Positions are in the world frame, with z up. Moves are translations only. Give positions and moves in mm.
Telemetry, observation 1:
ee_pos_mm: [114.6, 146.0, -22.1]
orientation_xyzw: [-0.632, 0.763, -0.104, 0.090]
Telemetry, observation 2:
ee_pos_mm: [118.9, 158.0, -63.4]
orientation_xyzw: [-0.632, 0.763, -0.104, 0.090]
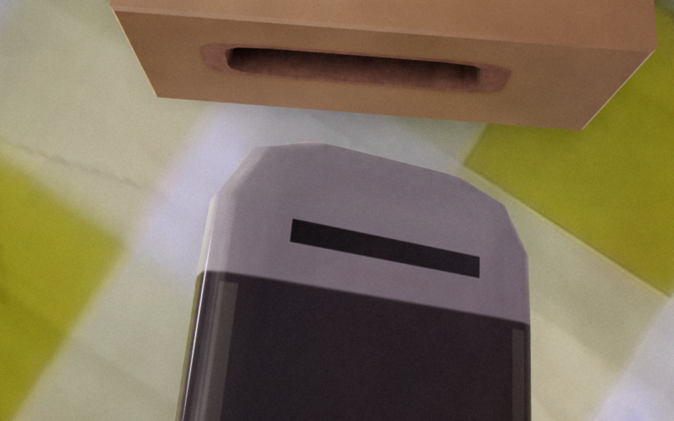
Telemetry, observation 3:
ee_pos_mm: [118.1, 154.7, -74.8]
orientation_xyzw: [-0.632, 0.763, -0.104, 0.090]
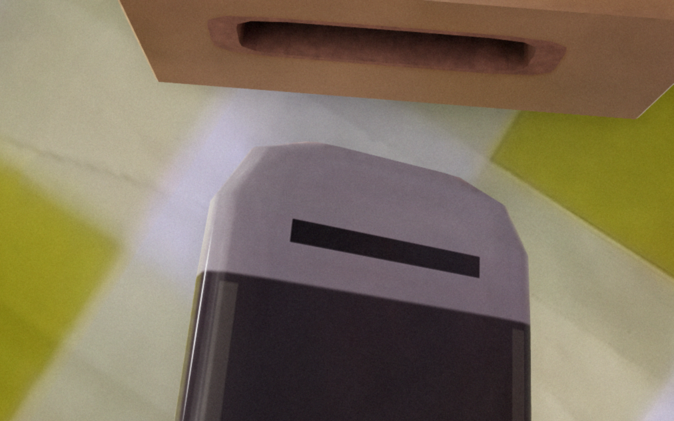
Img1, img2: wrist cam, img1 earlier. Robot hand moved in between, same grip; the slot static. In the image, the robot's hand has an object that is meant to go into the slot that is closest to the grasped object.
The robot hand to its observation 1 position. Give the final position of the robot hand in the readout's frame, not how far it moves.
[114.6, 146.0, -22.1]
